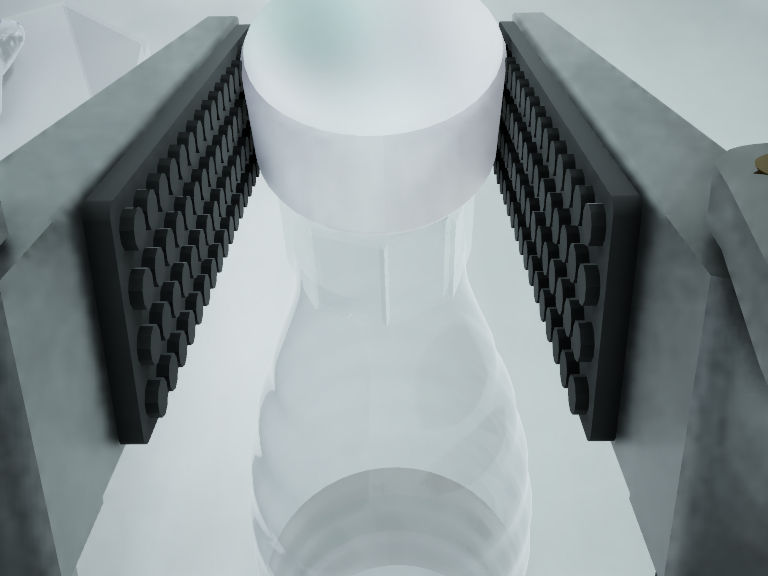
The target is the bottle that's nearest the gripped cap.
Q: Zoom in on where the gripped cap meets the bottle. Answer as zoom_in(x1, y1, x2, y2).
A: zoom_in(160, 0, 500, 340)
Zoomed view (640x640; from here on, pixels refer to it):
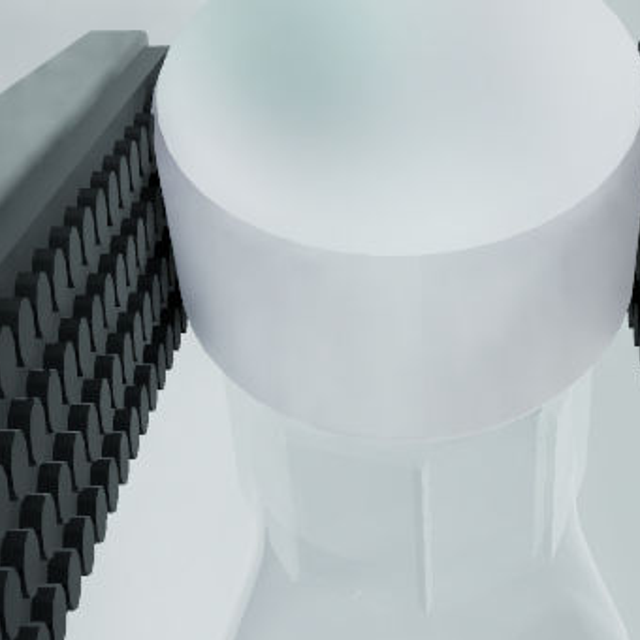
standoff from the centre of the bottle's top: 3.3 mm
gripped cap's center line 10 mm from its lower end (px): (404, 179)
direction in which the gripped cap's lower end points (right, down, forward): [0.01, 0.59, 0.81]
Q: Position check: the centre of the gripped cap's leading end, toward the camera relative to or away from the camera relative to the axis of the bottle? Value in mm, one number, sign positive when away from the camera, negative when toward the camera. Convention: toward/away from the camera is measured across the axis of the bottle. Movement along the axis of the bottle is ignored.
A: 2.7
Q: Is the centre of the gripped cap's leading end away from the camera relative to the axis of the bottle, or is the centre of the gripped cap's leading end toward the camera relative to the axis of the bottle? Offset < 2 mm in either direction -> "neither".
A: away
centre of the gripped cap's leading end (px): (407, 282)
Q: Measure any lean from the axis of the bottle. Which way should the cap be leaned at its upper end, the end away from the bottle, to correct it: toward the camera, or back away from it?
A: Back away from it
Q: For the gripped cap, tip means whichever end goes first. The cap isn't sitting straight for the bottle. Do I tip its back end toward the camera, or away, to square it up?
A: Away
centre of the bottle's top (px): (406, 339)
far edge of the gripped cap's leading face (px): (402, 134)
